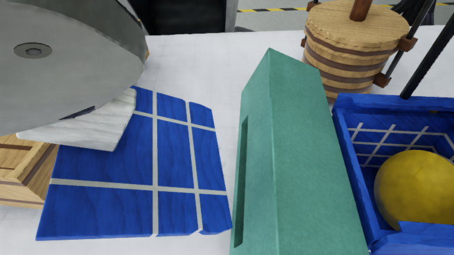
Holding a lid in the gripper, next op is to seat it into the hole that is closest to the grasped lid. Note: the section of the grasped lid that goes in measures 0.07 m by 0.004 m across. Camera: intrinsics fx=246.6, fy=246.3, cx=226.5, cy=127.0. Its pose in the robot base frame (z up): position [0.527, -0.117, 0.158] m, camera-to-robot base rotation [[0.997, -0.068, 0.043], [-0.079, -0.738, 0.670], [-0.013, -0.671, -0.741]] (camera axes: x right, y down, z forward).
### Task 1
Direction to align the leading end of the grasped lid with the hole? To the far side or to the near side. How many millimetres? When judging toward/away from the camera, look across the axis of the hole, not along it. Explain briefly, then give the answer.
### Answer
Leading end at x=219, y=161, hole at x=242, y=170
Gap along the axis ≈ 13.9 mm
Pushed straight in, it lands at x=243, y=168
Its miss has a component of 1.1 px to the near side
Scale that way ≈ 0.65 px/mm
Offset = 1.1 / 0.65 = 1.7 mm
Final answer: Far side, 1.7 mm
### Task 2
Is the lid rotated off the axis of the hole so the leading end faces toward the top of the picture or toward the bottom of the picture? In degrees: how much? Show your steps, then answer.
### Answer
Leading end at x=219, y=161
50 mm back along its center line: x=113, y=145
If it were straight, that would be at x=118, y=130
The difference has a component of 14.8 px toward the bottom of the picture
At about 2.35 px/mm, that's 14.8 / 2.35 = 6.3 mm
Its rear end leans asin(6.3 / 50) = 7° that way, so its leading end points toward the top of the picture
Final answer: Up, 7 degrees
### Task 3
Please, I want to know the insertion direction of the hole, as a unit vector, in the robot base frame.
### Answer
[0.91, -0.15, -0.39]
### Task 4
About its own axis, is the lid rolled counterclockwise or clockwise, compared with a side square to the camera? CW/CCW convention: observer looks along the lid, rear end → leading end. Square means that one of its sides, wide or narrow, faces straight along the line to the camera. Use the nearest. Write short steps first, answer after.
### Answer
Across its leading end, its midline runs from x=210, y=110 to x=231, y=229
Square to the camera, that would run from x=228, y=97 to x=208, y=229
So it's rolled about 33° counterclockwise
Final answer: Counterclockwise
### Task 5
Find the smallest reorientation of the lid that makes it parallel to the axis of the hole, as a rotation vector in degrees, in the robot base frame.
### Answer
[-8, -9, -15]
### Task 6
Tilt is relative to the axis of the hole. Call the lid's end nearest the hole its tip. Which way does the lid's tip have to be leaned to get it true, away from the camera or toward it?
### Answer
Toward
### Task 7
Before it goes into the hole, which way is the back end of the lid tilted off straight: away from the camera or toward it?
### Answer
The back end is tilted 18° toward the camera.
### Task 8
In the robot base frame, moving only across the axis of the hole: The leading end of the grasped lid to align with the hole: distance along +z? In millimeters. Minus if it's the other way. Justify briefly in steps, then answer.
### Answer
Move toward the bottom of the picture ≈ 1.0 mm, along [-0.36, -0.77, -0.53]
Move to the far side ≈ 1.7 mm, along [-0.22, 0.62, -0.75]
z: 1.0 × -0.53 + 1.7 × -0.75 = -1.8 mm
Final answer: -1.8
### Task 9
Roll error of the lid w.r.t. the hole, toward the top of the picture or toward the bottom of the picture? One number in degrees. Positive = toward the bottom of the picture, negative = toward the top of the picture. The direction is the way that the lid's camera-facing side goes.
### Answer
-1
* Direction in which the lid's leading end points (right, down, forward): [0.83, 0.20, 0.52]
